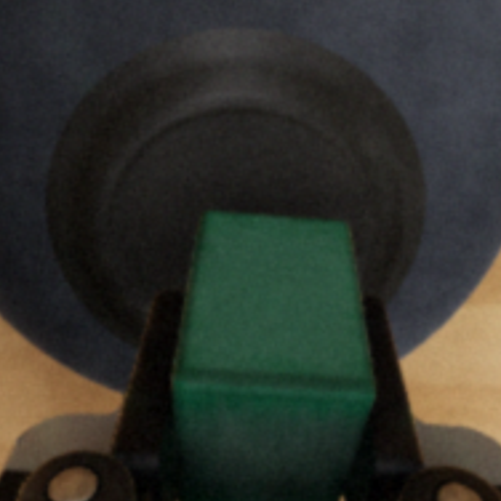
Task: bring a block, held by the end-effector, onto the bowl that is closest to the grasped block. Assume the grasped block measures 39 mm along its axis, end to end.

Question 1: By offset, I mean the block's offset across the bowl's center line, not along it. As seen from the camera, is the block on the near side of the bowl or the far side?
far
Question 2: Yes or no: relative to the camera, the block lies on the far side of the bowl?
Yes
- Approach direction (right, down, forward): [-0.08, -0.62, 0.78]
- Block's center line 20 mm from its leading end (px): (266, 370)
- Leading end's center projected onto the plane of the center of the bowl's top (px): (261, 249)
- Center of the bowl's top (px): (241, 241)
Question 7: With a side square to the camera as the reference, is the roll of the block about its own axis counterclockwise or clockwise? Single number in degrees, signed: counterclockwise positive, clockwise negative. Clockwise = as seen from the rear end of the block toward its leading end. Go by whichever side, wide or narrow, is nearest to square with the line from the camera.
-4
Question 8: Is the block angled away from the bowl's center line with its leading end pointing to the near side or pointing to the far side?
Near side
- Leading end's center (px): (267, 291)
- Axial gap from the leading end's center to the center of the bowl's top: 16.3 mm
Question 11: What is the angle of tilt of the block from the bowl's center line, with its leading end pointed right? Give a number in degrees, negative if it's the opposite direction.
5
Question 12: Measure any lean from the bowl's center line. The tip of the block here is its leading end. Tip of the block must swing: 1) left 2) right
1
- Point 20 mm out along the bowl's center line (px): (246, 295)
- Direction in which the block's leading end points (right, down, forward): [0.01, -0.70, 0.71]
